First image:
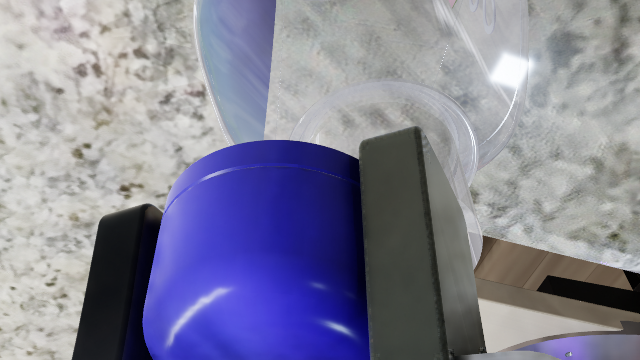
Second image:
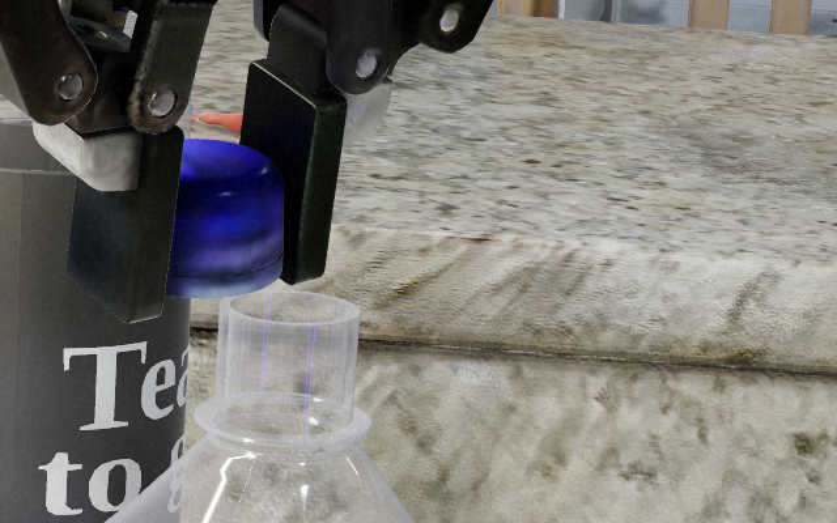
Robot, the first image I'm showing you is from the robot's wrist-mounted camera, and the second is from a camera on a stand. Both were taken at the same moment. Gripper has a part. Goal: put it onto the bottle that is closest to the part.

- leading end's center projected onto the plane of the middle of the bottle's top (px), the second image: [196, 293]
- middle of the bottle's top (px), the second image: [290, 306]
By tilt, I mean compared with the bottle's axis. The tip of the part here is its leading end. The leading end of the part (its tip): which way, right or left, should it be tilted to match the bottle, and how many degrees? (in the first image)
Left, 3°
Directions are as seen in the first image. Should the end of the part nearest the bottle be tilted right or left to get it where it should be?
left
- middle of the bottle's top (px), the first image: [394, 252]
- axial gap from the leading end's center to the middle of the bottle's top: 0.51 cm
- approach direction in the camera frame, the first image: [-0.01, -0.62, 0.78]
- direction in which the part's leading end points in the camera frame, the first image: [0.03, -0.73, 0.69]
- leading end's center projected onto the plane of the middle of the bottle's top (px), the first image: [287, 199]
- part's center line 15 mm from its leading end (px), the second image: [200, 188]
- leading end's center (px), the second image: [197, 266]
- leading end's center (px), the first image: [285, 224]
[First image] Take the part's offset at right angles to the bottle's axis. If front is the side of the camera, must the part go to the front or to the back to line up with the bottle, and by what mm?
To the back, 10.7 mm.
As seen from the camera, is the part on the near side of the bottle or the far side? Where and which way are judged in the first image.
near
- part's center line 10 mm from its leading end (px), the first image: [280, 290]
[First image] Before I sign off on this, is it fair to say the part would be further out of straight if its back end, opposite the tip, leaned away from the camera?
Yes
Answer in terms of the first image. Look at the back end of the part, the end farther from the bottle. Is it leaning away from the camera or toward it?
Away
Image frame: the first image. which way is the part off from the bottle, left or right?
left
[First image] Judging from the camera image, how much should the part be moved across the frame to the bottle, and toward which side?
14.5 mm toward the right
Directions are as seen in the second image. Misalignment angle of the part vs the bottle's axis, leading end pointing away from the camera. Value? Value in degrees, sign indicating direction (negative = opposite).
9
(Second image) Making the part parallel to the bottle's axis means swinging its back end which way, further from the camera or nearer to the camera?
further
